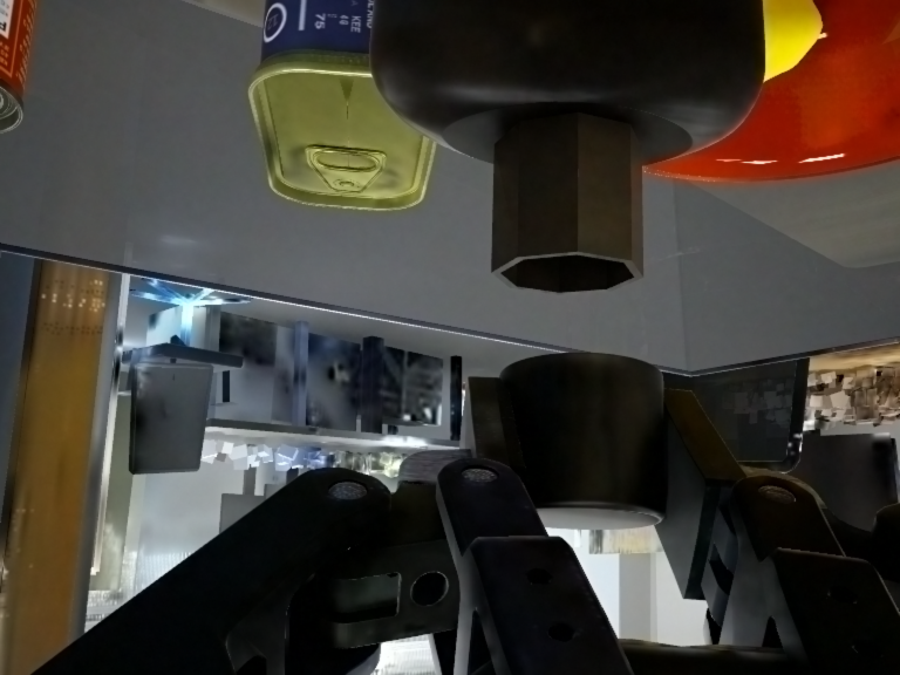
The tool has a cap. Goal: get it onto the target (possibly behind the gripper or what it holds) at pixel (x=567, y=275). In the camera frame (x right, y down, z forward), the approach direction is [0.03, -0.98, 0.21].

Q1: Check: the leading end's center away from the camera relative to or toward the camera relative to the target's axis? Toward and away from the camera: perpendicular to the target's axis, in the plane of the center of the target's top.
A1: Away
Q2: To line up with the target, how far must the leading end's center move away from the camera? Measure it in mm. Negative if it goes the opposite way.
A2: -21
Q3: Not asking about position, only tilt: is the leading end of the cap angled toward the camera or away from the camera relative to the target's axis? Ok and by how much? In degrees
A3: Away, 7°
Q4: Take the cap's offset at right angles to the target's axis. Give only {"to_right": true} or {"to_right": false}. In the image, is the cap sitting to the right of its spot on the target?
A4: {"to_right": true}
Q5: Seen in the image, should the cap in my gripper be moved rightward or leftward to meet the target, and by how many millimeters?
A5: Leftward, 2 mm
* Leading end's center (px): (580, 376)
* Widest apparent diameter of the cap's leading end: 163 px
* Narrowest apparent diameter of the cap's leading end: 47 px
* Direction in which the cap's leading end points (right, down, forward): [0.05, -0.95, 0.32]
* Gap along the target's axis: 13 mm
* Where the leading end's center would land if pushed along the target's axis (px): (580, 306)
